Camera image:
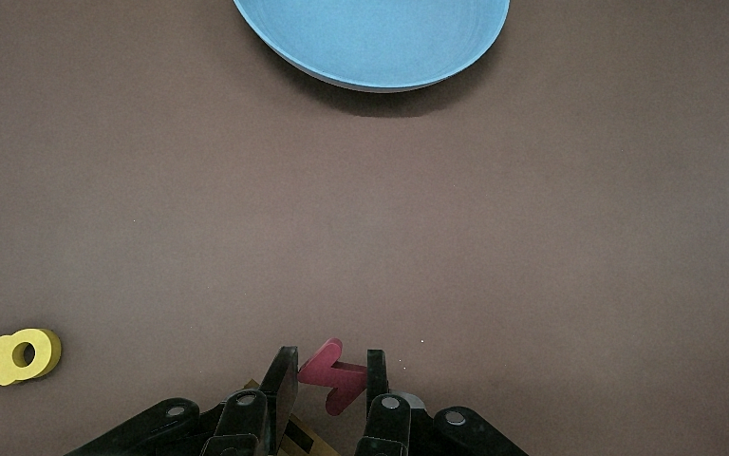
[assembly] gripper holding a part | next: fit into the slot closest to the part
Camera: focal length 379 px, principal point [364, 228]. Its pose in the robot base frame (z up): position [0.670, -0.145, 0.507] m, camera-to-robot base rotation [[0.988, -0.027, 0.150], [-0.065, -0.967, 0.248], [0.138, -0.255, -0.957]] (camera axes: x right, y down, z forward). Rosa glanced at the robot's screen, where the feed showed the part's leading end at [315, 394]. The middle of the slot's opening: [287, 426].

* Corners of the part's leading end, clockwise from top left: [297, 371], [335, 409], [333, 418], [293, 379]
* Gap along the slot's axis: 13.7 mm
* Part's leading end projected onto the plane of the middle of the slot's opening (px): [294, 418]
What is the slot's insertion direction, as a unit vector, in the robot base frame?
[-0.63, -0.69, -0.35]
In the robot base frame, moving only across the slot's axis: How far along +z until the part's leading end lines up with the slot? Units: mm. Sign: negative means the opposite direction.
7.0
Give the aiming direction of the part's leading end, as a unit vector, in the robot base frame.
[-0.71, -0.64, -0.29]
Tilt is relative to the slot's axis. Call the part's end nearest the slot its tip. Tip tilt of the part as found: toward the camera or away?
As found, the tip is tilted 5° toward the camera.
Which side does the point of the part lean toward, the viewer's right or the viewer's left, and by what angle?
The viewer's left, 5°
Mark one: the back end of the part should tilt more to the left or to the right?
left
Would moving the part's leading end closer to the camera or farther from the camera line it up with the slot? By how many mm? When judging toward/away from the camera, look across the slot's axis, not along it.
Closer, 7.6 mm
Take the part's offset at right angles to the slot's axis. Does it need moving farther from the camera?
No.
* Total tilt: 7 degrees
